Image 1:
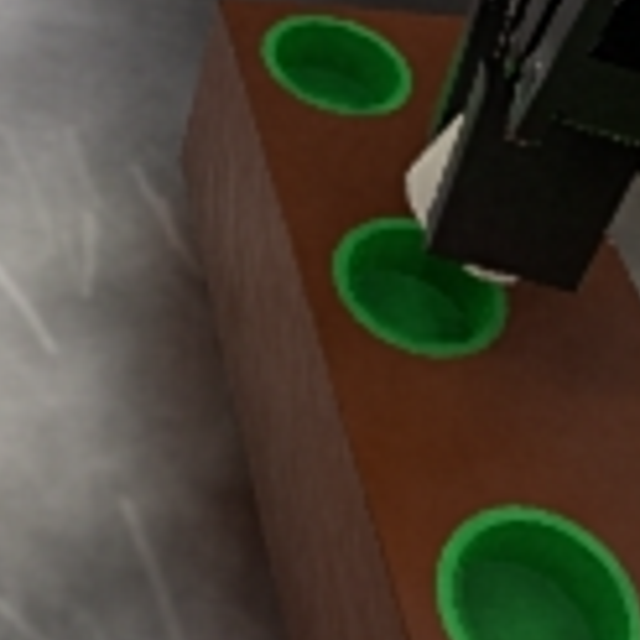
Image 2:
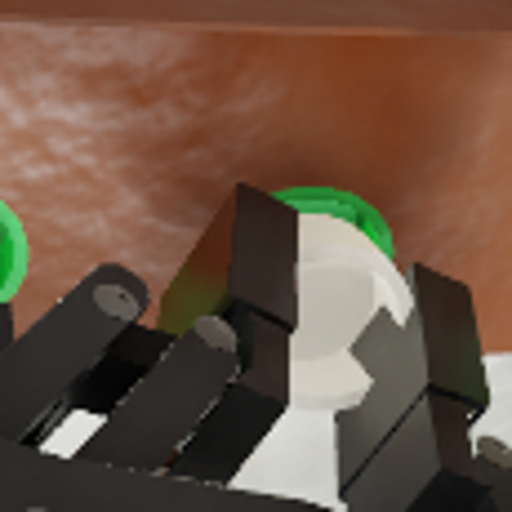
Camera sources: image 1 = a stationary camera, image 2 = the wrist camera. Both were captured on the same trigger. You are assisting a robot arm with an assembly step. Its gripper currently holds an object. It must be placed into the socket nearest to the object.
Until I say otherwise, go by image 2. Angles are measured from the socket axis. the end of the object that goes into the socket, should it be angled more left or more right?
right

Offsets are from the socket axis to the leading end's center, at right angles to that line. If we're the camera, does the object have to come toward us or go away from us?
away from us

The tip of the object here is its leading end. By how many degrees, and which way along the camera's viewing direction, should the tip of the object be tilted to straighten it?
21° toward the camera

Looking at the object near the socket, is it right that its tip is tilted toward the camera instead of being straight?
No

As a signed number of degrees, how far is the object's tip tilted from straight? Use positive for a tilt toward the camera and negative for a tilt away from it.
-21°
